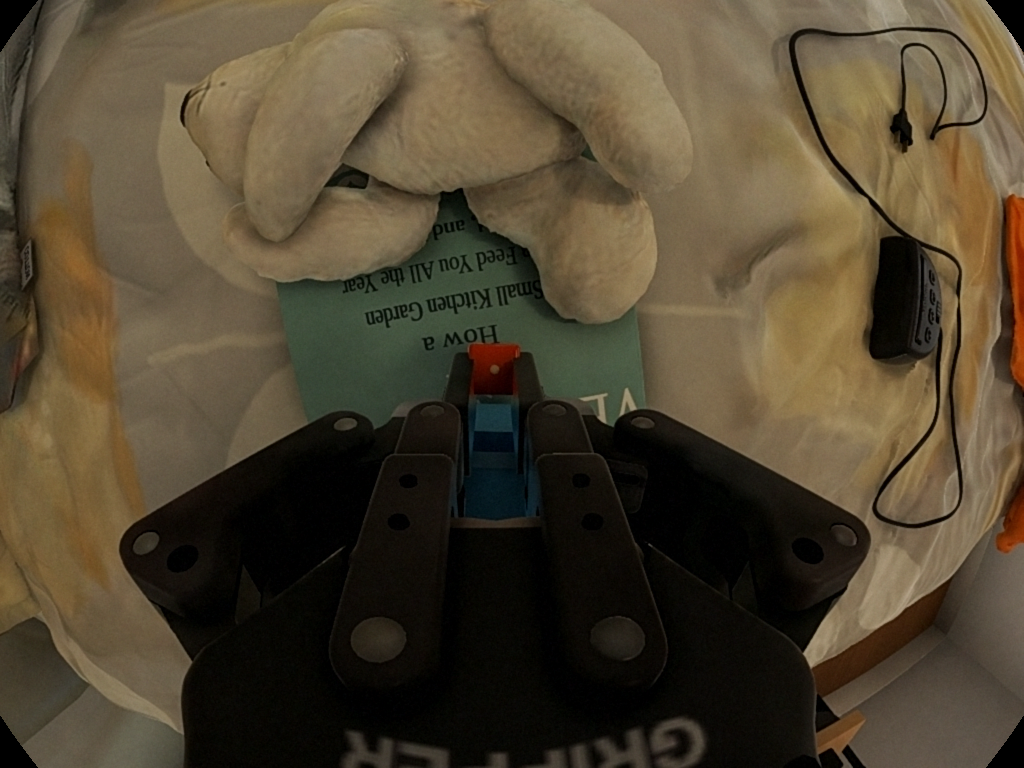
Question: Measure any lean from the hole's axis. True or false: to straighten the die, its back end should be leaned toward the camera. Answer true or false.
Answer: true
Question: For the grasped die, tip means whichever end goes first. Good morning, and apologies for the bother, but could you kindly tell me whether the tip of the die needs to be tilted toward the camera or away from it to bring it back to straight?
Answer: Away
